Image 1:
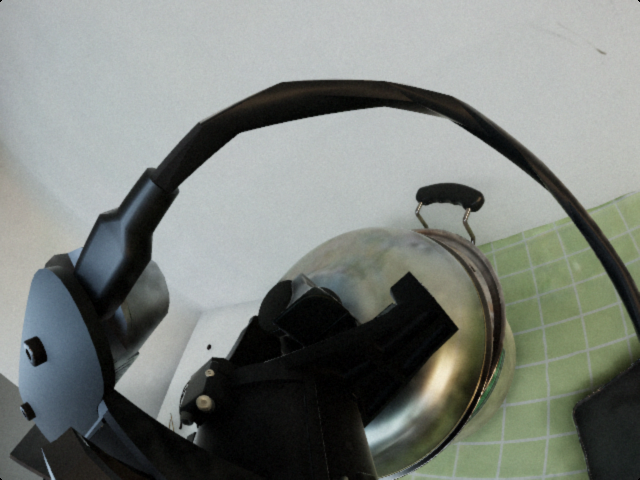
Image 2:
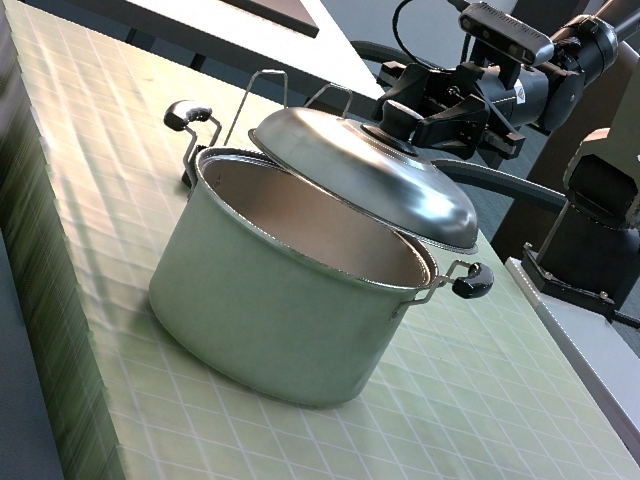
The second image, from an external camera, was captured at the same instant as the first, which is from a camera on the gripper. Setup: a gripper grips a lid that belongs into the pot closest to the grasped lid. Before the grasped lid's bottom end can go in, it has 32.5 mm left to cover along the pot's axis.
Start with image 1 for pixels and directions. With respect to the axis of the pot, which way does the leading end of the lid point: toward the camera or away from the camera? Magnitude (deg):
away, 7°

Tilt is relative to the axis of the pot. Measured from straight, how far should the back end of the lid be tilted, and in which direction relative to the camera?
7°, away from the camera

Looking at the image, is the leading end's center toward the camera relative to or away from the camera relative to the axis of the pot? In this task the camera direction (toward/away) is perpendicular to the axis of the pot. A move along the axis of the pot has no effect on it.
toward

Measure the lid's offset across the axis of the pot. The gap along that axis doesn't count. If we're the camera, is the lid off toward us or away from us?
toward us

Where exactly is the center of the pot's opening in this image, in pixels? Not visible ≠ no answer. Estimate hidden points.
[377, 330]

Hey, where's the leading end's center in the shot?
[349, 345]

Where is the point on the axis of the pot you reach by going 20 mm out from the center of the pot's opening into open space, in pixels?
[364, 321]

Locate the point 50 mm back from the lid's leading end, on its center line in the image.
[306, 322]

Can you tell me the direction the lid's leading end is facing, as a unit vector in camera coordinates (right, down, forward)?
[0.63, 0.56, 0.54]

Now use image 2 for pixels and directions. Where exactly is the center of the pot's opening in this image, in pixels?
[318, 214]

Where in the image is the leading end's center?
[362, 191]

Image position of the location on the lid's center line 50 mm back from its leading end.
[390, 138]

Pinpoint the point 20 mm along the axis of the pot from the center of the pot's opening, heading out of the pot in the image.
[329, 194]

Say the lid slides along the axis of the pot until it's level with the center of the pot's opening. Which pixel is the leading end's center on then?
[345, 224]

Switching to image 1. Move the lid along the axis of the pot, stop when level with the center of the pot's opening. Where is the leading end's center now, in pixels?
[372, 358]
